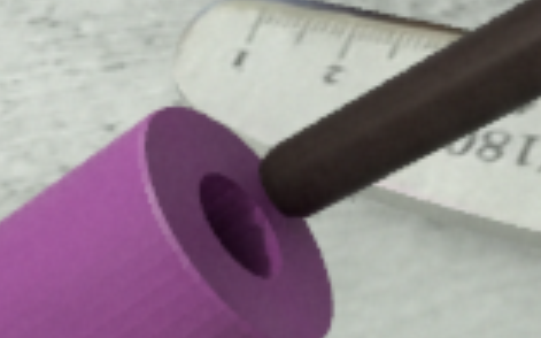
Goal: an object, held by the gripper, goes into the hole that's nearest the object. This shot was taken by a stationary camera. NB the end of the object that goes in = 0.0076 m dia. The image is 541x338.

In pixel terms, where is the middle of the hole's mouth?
(240, 225)
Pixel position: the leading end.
(272, 192)
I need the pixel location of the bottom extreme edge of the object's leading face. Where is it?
(290, 224)
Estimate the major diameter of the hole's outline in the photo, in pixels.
124
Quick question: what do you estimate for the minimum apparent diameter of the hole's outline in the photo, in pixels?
53
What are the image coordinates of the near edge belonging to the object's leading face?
(259, 200)
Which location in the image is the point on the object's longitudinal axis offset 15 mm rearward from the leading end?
(420, 110)
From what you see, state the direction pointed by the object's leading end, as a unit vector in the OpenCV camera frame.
[-0.81, 0.45, 0.39]
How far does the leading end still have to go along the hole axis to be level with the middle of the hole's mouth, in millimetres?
0.2 mm
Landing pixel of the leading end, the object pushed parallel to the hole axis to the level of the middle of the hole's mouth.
(270, 193)
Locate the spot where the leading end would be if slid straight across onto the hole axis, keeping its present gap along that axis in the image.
(241, 224)
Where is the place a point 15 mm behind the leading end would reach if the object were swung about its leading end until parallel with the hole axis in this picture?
(410, 95)
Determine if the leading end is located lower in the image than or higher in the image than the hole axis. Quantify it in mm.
0.8 mm higher
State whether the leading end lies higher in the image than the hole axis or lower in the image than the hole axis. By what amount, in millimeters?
0.8 mm higher
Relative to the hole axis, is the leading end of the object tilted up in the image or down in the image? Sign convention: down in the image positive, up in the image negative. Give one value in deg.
-6
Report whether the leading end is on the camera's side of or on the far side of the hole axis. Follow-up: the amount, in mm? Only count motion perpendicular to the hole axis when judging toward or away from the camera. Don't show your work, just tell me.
8.5 mm to the far side
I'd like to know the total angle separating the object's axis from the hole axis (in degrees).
6
